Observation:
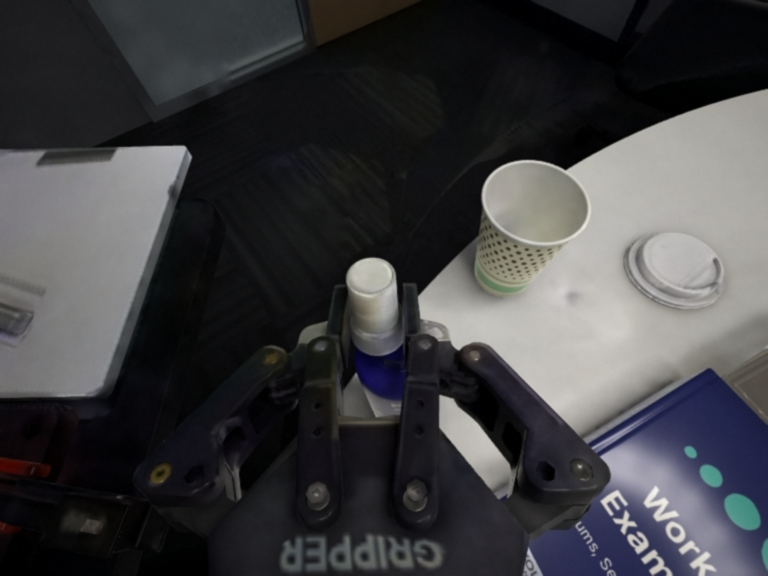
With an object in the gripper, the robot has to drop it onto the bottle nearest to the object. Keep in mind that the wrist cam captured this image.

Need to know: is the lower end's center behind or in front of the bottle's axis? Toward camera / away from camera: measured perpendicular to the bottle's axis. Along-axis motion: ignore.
behind

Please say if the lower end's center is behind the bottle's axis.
yes
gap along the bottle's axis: 8.8 mm
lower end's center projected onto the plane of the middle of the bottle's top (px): (379, 337)

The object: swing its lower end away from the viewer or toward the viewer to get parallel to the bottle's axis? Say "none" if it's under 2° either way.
away
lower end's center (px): (378, 331)
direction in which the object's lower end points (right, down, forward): [0.06, 0.60, 0.80]
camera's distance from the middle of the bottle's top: 20.0 cm
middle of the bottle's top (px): (395, 343)
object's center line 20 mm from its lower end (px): (375, 310)
